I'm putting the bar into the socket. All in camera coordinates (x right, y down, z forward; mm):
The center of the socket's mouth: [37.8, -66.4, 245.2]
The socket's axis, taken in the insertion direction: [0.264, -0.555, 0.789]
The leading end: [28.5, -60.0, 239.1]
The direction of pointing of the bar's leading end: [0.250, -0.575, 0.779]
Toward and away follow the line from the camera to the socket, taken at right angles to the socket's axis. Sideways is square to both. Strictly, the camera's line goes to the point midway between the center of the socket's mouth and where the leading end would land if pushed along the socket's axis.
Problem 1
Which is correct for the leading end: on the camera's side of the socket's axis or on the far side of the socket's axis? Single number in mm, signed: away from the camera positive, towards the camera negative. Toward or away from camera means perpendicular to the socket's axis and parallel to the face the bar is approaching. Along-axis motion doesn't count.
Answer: 3.7
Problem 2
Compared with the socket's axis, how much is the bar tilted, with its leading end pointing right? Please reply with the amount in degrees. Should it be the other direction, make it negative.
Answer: -1
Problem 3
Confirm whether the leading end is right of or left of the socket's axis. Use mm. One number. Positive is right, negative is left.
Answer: -5.7
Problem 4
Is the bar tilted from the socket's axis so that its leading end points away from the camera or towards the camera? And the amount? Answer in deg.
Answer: Towards, 1°
